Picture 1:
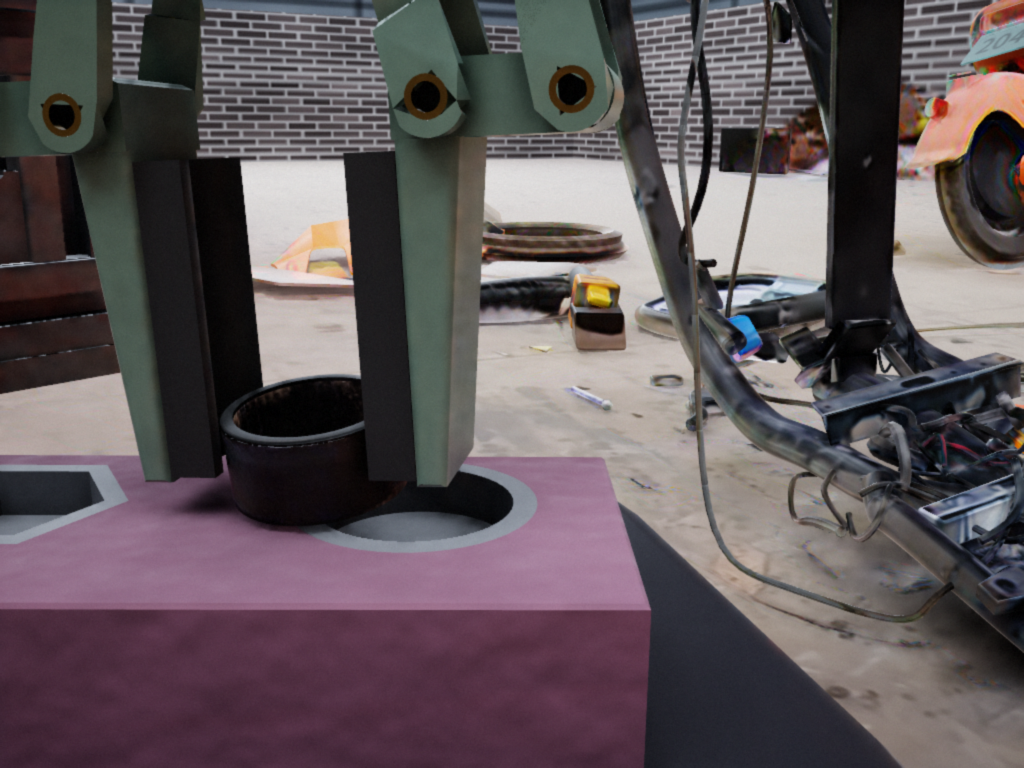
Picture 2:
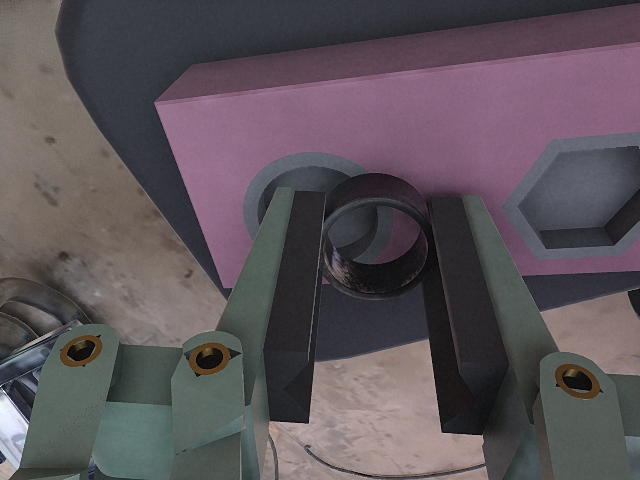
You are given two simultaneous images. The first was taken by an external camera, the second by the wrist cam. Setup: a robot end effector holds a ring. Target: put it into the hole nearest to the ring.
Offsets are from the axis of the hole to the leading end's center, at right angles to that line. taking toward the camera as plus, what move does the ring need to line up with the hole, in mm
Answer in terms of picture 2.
-3.3 mm
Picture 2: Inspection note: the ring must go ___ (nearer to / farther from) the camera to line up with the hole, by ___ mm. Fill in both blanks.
Farther from, 3.3 mm
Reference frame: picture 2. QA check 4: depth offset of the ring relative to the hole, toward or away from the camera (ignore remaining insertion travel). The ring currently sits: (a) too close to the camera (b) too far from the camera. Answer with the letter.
a
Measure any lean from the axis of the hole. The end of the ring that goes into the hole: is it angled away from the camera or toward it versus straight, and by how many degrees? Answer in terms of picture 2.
Away from the camera, 7.8°
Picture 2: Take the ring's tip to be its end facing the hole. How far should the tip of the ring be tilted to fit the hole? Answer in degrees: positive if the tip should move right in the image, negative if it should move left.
+2.5°
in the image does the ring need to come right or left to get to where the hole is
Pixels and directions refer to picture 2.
left
